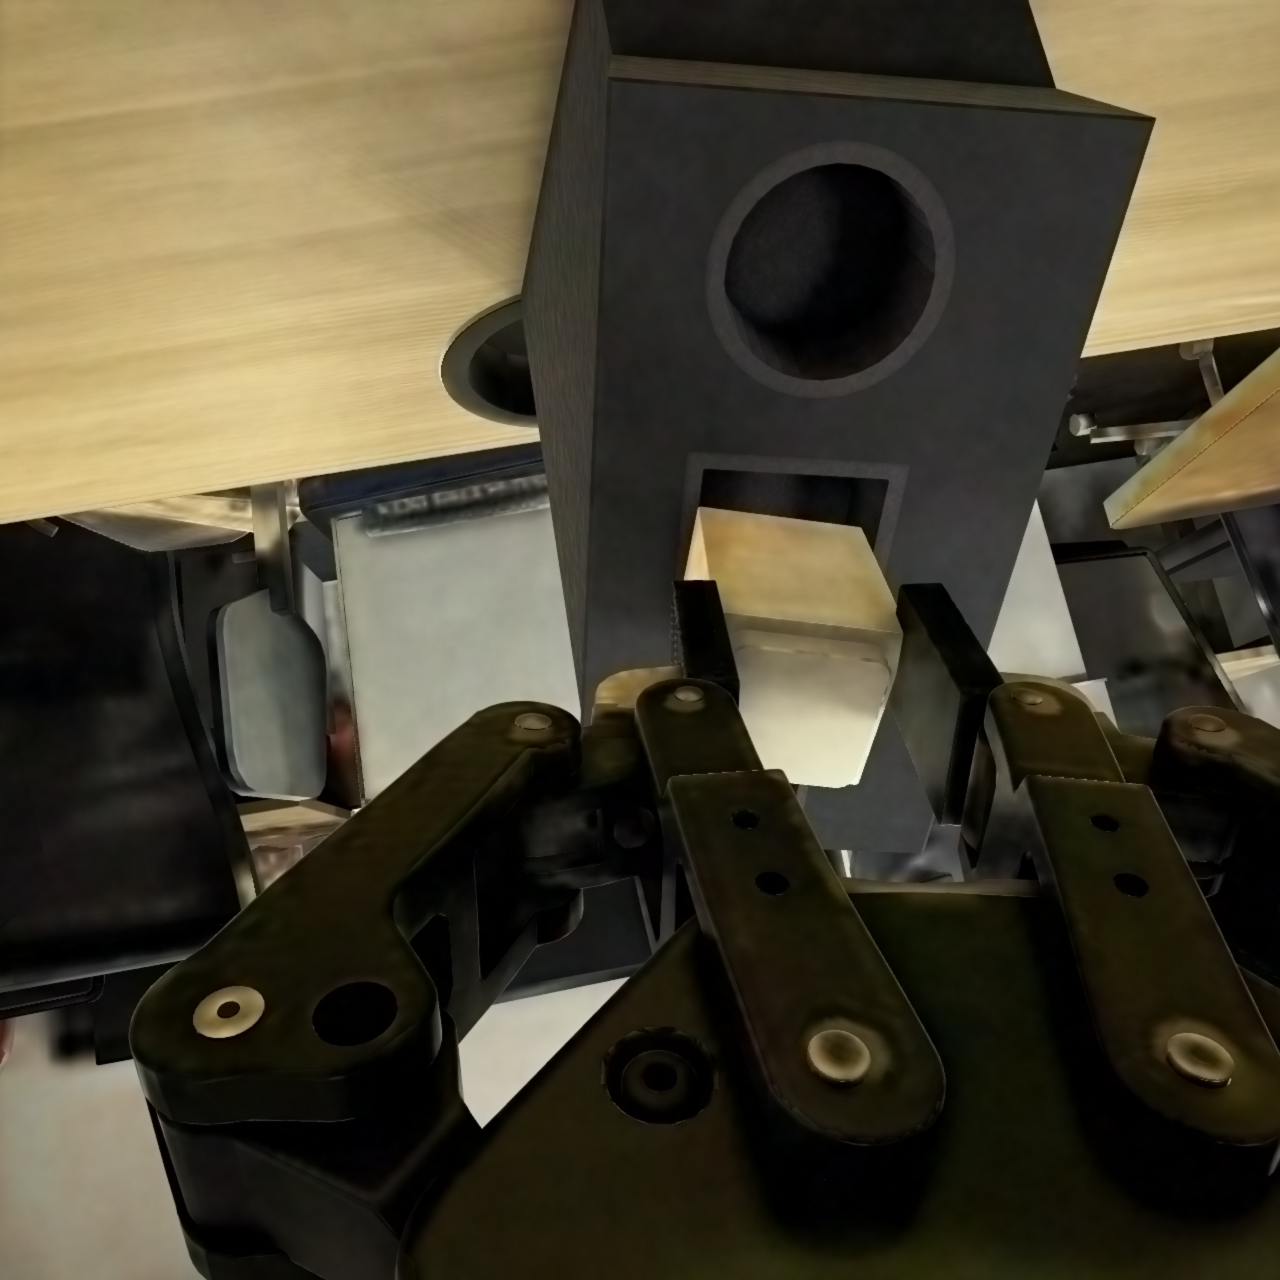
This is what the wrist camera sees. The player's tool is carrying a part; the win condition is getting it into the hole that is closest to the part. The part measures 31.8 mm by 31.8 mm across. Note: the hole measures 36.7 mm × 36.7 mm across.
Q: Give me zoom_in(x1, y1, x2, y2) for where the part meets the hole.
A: zoom_in(500, 450, 970, 920)
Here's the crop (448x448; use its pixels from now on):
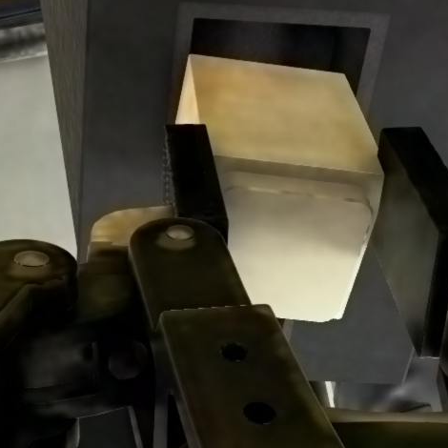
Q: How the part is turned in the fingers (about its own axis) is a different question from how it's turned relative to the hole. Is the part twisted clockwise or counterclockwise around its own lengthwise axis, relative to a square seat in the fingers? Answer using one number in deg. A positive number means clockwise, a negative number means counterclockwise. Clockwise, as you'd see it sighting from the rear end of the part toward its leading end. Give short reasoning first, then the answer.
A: Across its leading end, its midline runs from (175, 122) to (324, 140)
Square in the fingers, that would run from (174, 132) to (326, 131)
So it's rolled about 8° clockwise
Answer: +8
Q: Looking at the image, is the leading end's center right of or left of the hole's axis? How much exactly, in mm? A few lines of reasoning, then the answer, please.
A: Leading end at (250, 131), hole at (269, 101)
Gap along the axis ≈ 10.0 mm
Pushed straight in, it lands at (245, 107)
Its miss has a component of 25.2 px left
Scale that way ≈ 4.68 px/mm
Offset = 25.2 / 4.68 = 5.4 mm
Answer: 5.4 mm left
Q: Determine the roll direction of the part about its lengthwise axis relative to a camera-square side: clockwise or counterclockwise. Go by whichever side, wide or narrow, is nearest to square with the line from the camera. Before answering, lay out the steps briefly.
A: Across its leading end, its midline runs from (175, 122) to (324, 140)
Square to the camera, that would run from (176, 150) to (326, 113)
So it's rolled about 24° clockwise
Answer: Clockwise
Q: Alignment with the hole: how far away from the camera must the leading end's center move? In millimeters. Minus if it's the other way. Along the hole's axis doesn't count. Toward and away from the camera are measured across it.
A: -0.2
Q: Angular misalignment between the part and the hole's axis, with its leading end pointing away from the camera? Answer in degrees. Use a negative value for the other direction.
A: +1
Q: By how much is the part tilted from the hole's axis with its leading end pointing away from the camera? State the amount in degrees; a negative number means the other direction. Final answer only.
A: +1
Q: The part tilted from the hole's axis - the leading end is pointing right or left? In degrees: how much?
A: 1° left
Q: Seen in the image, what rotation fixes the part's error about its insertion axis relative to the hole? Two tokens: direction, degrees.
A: anticlockwise 5
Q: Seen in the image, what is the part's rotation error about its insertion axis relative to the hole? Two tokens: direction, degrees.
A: clockwise 5
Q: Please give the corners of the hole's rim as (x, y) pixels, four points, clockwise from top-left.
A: (193, 17), (371, 28), (338, 176), (177, 167)
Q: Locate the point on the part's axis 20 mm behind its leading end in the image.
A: (263, 184)
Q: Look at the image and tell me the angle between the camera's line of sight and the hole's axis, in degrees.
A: 30
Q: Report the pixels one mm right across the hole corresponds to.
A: 4.7
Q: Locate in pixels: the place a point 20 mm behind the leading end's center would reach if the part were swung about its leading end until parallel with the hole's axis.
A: (261, 186)
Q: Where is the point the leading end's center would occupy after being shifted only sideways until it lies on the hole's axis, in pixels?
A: (275, 125)
